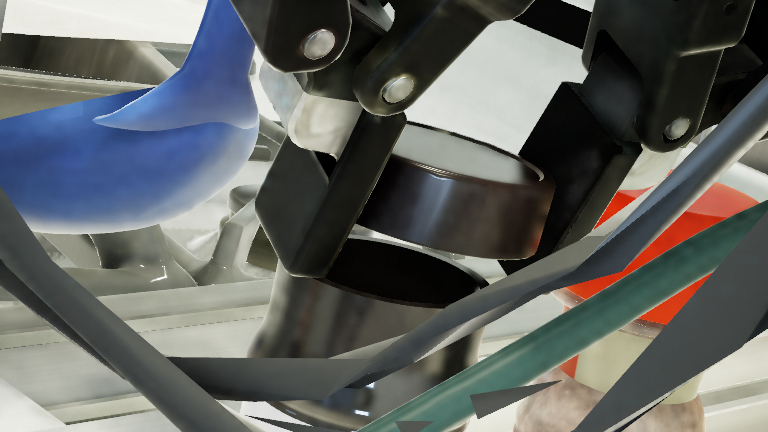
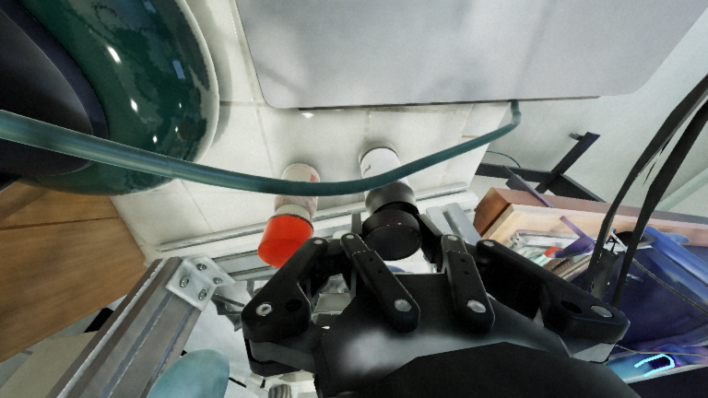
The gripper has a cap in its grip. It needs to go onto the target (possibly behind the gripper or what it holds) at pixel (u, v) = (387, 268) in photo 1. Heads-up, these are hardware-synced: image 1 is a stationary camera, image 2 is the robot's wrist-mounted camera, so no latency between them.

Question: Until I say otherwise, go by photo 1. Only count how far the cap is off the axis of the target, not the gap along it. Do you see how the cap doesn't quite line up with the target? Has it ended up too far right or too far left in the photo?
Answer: It's ended up too far right.
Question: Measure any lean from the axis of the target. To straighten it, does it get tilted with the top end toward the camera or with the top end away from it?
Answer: Top toward
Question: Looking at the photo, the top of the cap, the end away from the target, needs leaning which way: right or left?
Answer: left
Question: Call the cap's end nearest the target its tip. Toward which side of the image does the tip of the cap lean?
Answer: Left
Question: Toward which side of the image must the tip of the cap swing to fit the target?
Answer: Right
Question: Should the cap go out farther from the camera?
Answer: No
